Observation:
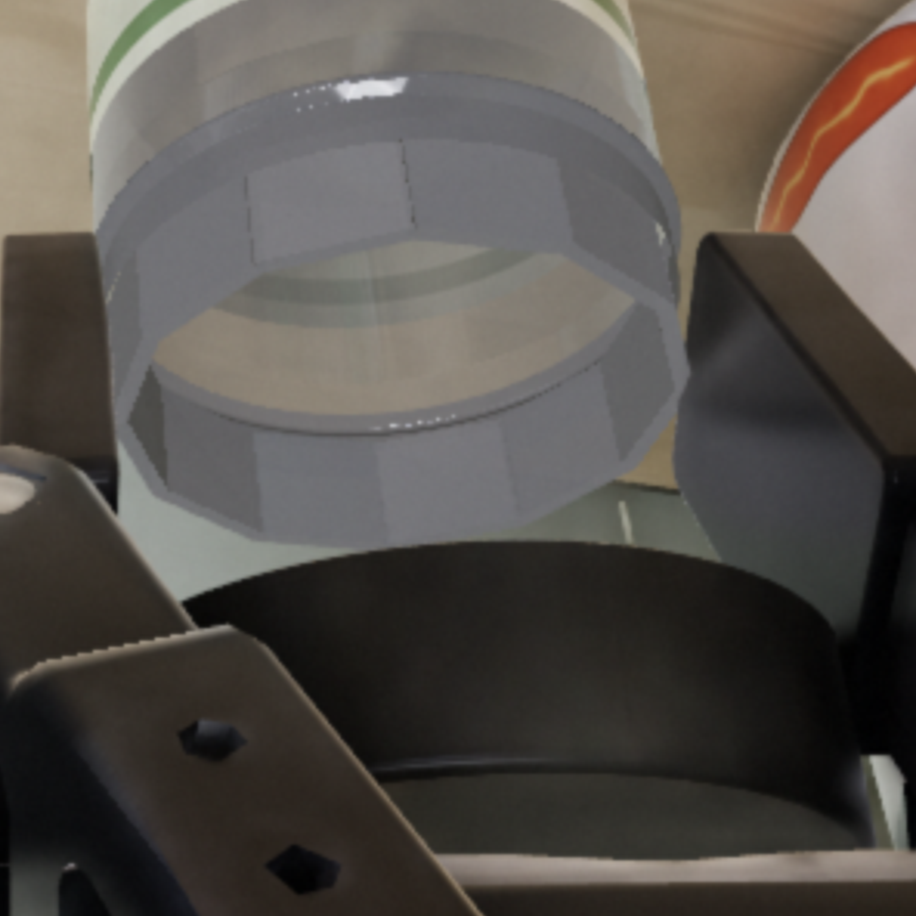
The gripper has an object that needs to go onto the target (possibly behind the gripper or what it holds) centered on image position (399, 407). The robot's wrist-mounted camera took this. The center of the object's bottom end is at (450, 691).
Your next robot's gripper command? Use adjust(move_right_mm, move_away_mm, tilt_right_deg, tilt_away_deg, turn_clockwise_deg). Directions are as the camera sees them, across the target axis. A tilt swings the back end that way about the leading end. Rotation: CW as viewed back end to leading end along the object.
adjust(-0.7, 5.9, 1, -6, 0)
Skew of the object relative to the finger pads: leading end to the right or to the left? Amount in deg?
0.2 deg right
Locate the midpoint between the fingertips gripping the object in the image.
(381, 339)
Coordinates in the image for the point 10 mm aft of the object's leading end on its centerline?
(468, 839)
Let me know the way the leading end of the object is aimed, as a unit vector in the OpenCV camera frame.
[-0.02, -0.84, 0.55]
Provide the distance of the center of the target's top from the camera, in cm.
17.6 cm
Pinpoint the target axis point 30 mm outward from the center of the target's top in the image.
(451, 775)
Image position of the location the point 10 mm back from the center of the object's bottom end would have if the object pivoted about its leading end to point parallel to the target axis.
(471, 833)
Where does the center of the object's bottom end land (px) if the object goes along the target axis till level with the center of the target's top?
(402, 363)
